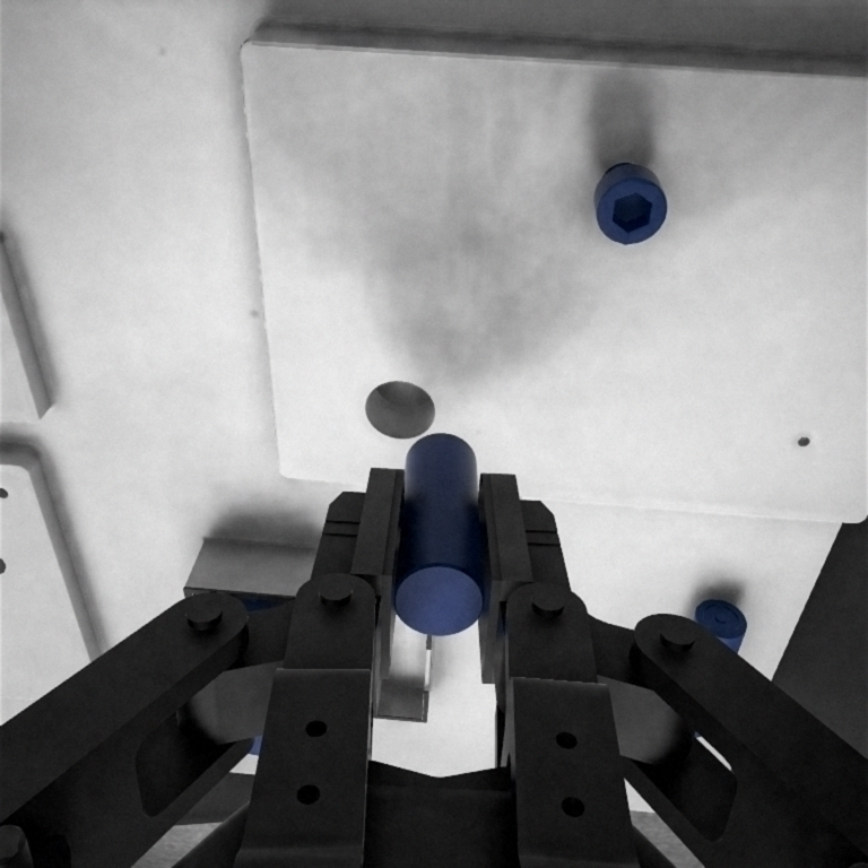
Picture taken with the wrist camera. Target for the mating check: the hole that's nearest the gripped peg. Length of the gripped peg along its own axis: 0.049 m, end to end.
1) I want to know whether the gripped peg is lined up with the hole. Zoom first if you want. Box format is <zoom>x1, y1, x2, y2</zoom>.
<zoom>280, 200, 690, 610</zoom>
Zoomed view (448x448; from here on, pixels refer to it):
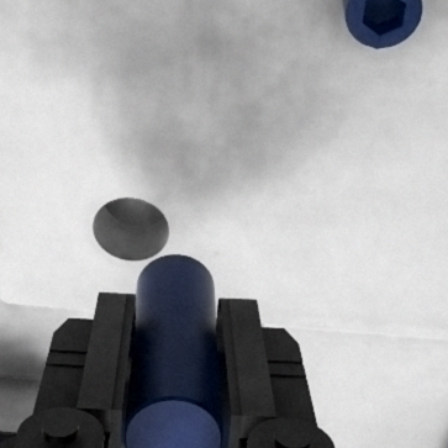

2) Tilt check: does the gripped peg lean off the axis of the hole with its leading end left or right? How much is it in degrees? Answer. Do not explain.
Left, 2°

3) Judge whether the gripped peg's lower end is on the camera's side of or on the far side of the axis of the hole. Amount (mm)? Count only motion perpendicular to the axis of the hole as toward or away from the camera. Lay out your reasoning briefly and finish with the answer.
Leading end at [175, 287], hole at [130, 230]
Gap along the axis ≈ 16.4 mm
Pushed straight in, it lands at [180, 241]
Its miss has a component of 3.9 px away from the camera
Scale that way ≈ 3.66 px/mm
Offset = 3.9 / 3.66 = 1.1 mm
=> Far side, 1.1 mm

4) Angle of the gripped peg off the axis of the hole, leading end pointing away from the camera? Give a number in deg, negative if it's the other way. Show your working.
If it were straight, the gripped peg would be seen about 39° from end-on
It's seen about 30° from end-on
Its rear end leans 39 - 30 = 9° towards the camera, so its leading end points away from the camera
=> +9

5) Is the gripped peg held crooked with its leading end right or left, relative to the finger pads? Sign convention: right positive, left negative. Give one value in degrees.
0

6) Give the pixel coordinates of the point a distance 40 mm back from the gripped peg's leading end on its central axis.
[173, 405]

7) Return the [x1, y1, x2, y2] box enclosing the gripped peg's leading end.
[136, 253, 214, 320]

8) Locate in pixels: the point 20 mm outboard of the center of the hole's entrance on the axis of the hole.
[120, 286]

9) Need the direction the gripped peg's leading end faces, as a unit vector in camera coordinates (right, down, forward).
[0.01, -0.46, 0.89]

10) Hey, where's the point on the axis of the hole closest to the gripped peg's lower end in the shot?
[122, 275]

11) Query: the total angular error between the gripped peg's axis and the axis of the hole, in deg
10°
